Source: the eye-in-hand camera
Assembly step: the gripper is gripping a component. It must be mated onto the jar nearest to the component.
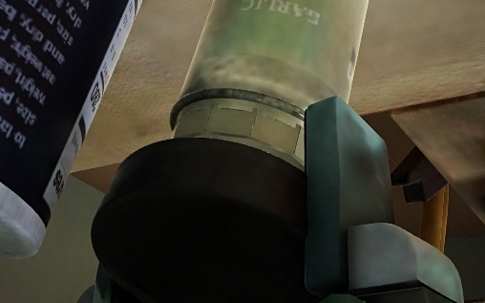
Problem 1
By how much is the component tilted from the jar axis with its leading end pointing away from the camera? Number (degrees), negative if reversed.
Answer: 16
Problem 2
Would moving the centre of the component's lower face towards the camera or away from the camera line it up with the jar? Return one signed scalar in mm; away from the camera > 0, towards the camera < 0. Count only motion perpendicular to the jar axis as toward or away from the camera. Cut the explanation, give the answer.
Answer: 28.8
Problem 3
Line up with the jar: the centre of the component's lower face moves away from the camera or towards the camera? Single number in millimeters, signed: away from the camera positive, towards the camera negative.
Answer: 28.8
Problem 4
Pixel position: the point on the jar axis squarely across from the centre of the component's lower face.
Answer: x=219, y=261
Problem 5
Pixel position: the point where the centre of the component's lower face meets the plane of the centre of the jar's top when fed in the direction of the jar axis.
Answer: x=255, y=123
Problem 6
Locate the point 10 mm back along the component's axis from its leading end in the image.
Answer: x=214, y=265
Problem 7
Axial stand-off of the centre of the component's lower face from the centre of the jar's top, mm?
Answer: 24.7 mm
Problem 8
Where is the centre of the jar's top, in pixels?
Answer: x=243, y=174
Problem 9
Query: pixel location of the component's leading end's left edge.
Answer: x=110, y=189
